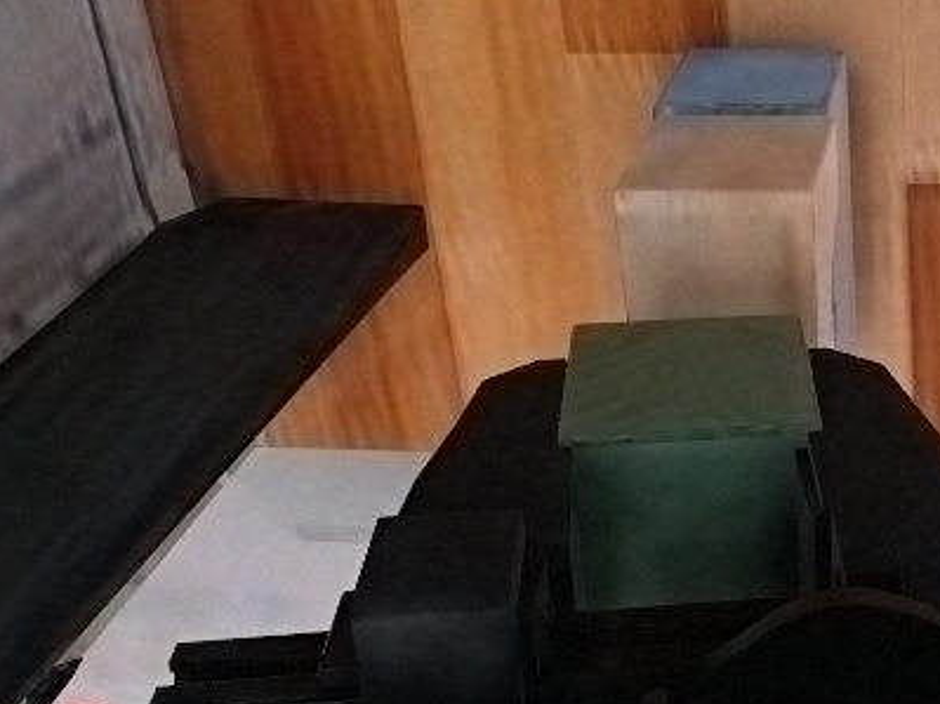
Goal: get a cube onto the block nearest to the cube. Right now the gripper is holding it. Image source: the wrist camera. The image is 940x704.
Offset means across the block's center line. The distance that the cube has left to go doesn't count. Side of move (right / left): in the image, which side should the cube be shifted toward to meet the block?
Left

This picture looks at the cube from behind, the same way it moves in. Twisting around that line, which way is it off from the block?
Clockwise.

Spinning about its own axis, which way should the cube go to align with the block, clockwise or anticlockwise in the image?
It should go anticlockwise.

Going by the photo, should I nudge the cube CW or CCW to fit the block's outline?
Nudge it 2.1° CCW.

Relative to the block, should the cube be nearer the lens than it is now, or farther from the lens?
Nearer

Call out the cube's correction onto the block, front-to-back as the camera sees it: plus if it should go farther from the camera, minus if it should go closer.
-1.0 mm

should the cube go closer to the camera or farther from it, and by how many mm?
closer to the camera, 1.0 mm

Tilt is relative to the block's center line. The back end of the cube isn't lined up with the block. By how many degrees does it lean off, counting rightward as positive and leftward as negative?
+10.6°

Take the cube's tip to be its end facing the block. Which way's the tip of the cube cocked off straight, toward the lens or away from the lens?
Away
